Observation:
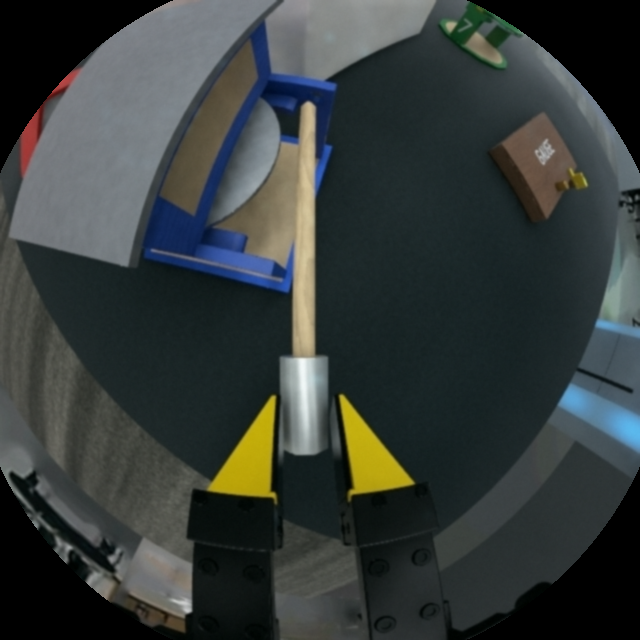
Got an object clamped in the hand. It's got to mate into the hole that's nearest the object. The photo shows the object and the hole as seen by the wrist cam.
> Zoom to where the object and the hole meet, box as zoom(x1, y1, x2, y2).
zoom(250, 70, 360, 180)
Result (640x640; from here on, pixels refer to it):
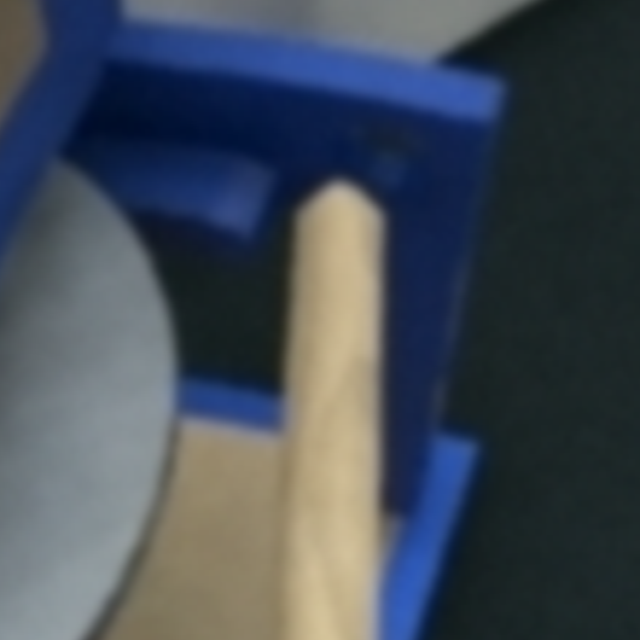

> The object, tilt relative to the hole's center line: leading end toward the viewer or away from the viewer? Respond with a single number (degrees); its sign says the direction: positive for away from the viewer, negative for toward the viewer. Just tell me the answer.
+17

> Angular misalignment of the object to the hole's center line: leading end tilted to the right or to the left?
left

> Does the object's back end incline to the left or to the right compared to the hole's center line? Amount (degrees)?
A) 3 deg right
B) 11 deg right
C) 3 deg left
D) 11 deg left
B

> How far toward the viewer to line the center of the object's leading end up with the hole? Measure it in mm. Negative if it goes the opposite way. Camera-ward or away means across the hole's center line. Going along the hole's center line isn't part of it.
-9.6
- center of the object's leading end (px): [340, 195]
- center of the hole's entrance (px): [380, 164]
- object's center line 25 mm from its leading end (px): [334, 335]
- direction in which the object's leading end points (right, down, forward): [0.00, -1.00, 0.09]
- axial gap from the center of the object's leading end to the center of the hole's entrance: 14.8 mm
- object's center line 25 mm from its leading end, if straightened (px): [264, 370]
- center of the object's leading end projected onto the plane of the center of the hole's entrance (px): [380, 107]
